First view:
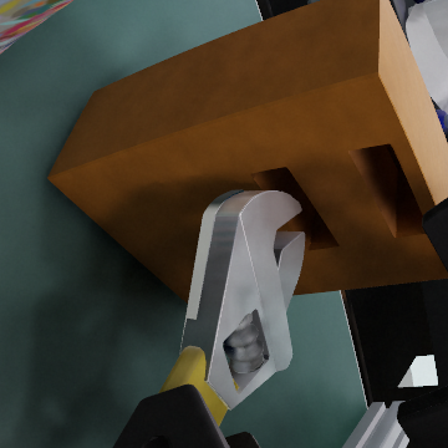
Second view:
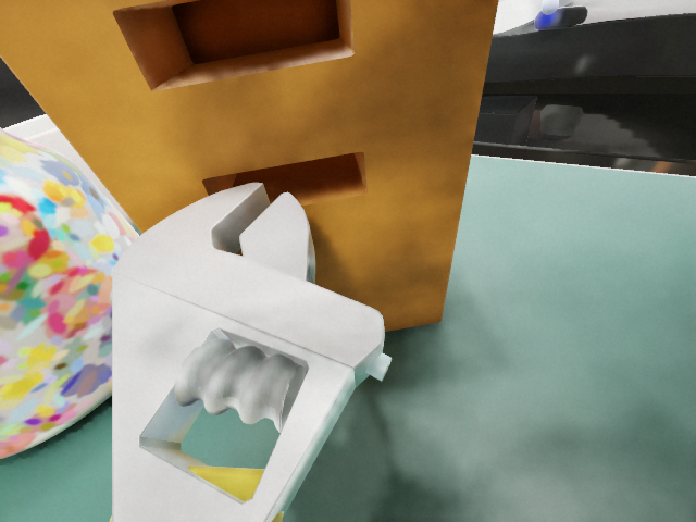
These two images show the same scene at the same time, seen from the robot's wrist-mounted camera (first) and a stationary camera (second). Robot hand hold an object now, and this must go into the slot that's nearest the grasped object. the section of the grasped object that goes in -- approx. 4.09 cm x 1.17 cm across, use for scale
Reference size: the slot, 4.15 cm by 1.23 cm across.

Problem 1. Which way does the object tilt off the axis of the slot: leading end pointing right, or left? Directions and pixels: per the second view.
right

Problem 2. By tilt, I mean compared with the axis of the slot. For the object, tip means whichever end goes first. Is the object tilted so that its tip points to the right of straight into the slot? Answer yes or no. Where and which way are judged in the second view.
yes

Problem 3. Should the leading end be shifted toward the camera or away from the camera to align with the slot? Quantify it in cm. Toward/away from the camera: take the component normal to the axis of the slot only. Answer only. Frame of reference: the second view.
toward, 0.3 cm

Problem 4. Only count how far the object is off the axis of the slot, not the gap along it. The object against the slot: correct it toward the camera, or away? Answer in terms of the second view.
toward the camera

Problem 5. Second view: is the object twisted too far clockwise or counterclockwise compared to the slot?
clockwise

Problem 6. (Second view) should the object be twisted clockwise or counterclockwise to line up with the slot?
counterclockwise

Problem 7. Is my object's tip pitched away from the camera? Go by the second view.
No.

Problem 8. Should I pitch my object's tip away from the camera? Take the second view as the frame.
Yes.
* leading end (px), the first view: x=286, y=202
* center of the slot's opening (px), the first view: x=298, y=212
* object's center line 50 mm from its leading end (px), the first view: x=215, y=333
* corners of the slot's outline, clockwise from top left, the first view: x=249, y=174, x=286, y=165, x=340, y=246, x=308, y=251
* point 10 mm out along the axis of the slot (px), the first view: x=293, y=237
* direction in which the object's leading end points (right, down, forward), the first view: [0.44, -0.74, 0.51]
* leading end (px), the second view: x=257, y=196
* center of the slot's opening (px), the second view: x=288, y=187
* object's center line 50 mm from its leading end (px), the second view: x=184, y=416
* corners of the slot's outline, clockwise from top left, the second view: x=199, y=179, x=363, y=150, x=367, y=194, x=220, y=220
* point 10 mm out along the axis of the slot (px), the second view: x=286, y=208
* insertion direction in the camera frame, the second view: [-0.12, -0.68, 0.72]
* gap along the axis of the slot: 0.2 cm
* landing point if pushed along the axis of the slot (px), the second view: x=258, y=192
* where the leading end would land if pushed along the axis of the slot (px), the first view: x=287, y=196
